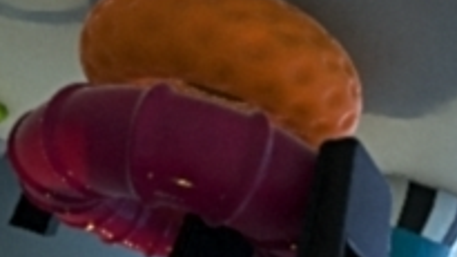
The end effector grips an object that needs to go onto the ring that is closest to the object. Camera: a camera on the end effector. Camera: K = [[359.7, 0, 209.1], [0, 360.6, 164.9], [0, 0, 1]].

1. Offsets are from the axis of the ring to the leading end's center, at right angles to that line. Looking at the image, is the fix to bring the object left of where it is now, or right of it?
The fix is to bring it left.
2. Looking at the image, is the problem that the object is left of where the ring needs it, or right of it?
It's right of it.
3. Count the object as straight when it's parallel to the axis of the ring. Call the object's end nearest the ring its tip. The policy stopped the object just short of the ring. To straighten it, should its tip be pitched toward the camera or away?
Its tip should be pitched toward the camera.
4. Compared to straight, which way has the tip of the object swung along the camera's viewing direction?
Away from the camera
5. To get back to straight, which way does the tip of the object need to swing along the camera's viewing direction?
Toward the camera
